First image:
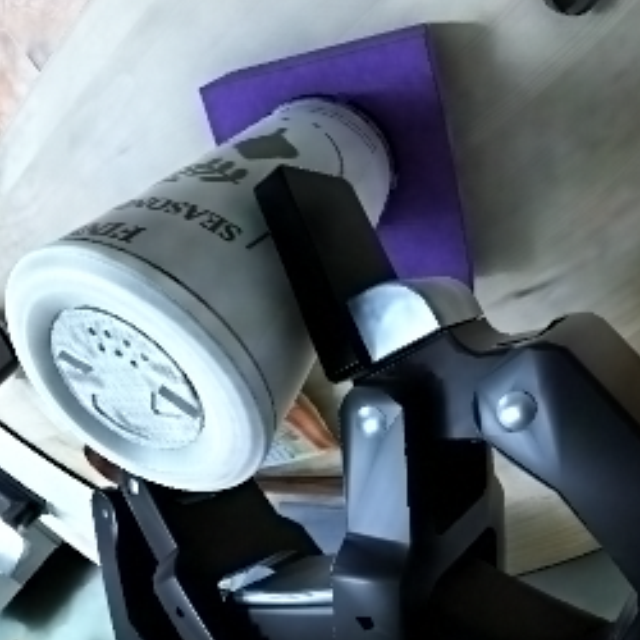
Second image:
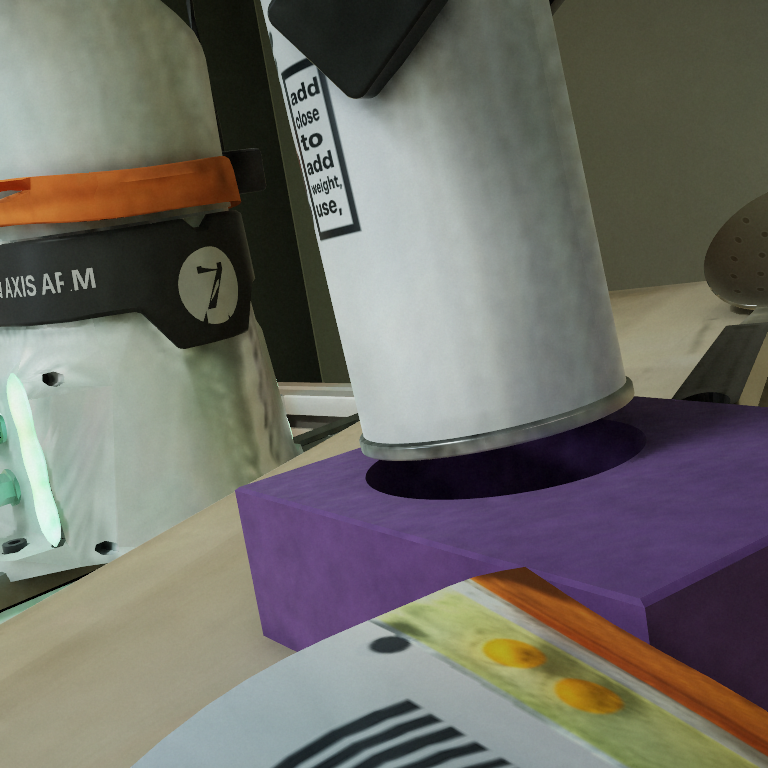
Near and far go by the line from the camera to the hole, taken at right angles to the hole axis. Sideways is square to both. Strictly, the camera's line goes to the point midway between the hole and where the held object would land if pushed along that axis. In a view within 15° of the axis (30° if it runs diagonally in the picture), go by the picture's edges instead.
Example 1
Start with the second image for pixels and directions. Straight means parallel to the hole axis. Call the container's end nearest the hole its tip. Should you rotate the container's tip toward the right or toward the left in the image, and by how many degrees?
Toward the left, 4°

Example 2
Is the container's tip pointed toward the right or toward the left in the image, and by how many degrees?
Toward the right, 4°

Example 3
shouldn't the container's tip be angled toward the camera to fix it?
no

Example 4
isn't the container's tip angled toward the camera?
yes
